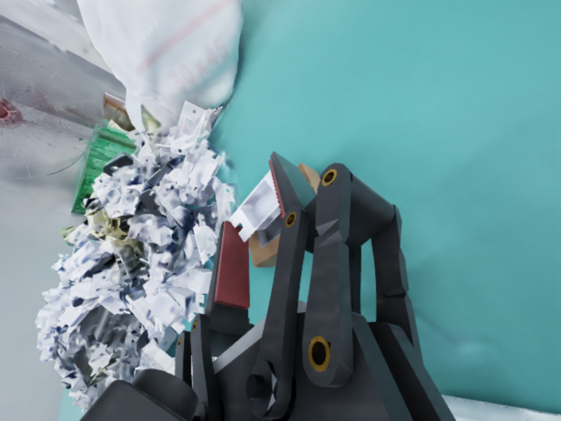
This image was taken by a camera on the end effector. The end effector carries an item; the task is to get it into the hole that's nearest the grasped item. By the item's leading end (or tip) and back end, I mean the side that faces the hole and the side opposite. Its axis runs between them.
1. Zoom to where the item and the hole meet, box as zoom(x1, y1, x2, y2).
zoom(200, 150, 360, 310)
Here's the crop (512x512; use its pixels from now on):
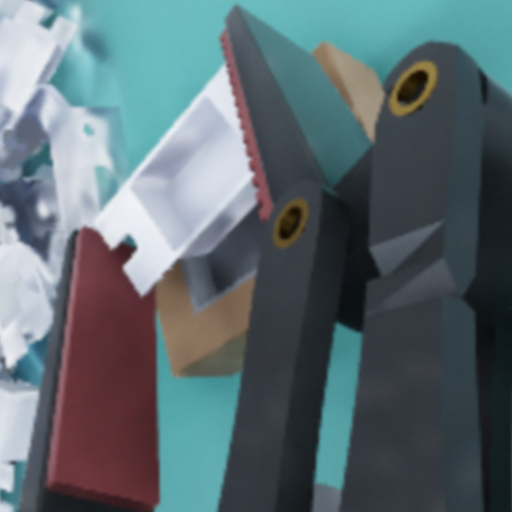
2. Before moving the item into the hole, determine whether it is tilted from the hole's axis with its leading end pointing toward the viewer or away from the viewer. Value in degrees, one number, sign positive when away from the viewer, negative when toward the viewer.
13
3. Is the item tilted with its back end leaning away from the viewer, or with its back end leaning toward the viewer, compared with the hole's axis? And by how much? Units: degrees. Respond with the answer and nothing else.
13° toward
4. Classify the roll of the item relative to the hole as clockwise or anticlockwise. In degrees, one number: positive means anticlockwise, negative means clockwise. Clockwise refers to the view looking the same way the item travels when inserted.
12
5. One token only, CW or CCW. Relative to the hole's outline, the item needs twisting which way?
CW
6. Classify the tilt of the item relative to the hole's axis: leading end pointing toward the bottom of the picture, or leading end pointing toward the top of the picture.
up
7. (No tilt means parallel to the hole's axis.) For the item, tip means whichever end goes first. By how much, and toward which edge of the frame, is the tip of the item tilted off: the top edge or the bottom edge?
6° toward the top edge
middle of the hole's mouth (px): [229, 233]
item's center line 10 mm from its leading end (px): [201, 176]
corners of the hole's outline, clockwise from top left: [176, 225], [261, 157], [292, 243], [198, 307]
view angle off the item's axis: 34°
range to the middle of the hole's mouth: 17.0 cm
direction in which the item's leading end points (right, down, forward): [0.51, 0.04, 0.86]
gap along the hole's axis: 5.8 mm
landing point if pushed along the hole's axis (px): [239, 183]
